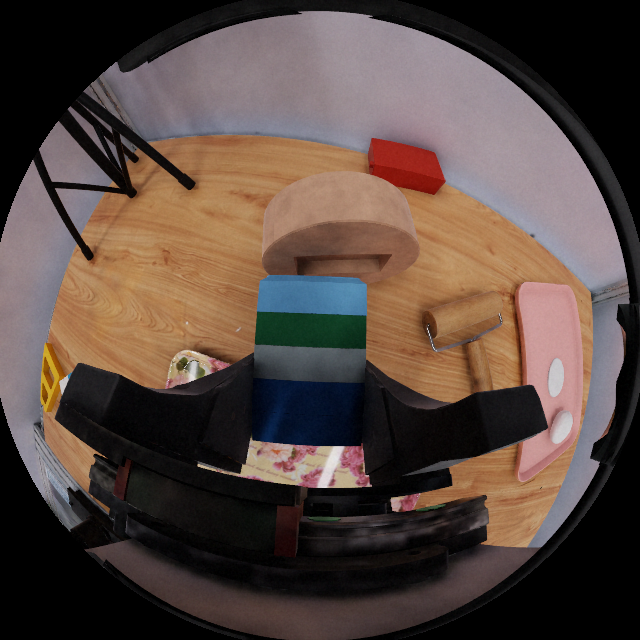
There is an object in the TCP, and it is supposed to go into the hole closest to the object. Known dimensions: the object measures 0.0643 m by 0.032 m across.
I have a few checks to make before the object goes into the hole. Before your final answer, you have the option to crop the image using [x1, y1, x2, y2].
[180, 200, 450, 470]
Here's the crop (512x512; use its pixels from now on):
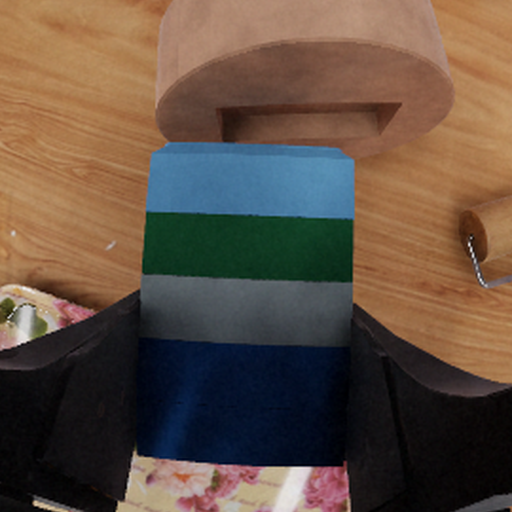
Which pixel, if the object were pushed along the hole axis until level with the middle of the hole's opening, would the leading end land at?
(251, 118)
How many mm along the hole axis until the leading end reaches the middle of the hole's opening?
14.7 mm
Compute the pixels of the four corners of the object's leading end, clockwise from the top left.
(161, 141), (345, 147), (332, 171), (177, 166)
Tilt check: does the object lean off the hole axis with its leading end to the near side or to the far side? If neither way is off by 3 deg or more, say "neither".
neither
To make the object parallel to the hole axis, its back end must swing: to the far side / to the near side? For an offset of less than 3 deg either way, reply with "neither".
neither
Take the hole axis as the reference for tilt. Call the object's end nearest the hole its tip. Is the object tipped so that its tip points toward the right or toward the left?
Its tip points toward the right.
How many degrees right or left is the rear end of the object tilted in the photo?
5° left.
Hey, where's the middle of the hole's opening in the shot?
(306, 122)
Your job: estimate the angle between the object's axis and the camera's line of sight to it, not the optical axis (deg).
71 deg
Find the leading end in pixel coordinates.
(253, 156)
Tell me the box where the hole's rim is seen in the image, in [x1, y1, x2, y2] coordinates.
[215, 103, 403, 142]
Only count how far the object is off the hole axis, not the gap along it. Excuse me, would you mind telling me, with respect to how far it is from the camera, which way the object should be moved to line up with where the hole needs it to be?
Farther from the camera
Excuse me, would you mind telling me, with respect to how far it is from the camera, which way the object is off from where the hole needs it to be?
Too near the camera
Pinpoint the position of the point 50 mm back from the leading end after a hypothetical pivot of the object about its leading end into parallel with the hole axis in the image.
(261, 301)
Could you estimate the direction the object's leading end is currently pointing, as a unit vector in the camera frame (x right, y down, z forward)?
[0.04, -0.99, 0.17]
